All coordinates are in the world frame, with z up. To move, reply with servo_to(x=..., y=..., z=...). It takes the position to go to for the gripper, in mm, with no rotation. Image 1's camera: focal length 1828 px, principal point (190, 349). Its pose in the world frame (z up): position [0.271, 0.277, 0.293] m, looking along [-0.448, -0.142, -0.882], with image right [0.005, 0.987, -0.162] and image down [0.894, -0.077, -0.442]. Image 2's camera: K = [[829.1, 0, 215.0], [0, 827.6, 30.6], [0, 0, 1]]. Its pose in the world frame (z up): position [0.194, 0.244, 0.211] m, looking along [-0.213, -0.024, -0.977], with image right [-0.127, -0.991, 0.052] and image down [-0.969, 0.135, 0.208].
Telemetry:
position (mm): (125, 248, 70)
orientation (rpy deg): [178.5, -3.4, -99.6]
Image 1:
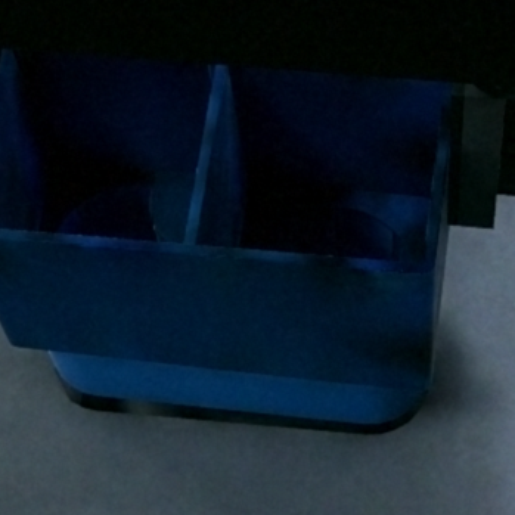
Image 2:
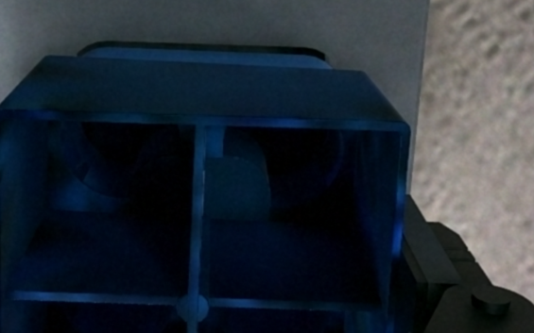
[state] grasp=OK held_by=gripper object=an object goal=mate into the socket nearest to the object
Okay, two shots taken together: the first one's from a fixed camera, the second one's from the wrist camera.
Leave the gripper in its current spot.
servo_to(x=125, y=248, z=70)
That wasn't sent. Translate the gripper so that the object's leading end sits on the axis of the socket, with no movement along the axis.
servo_to(x=125, y=248, z=70)
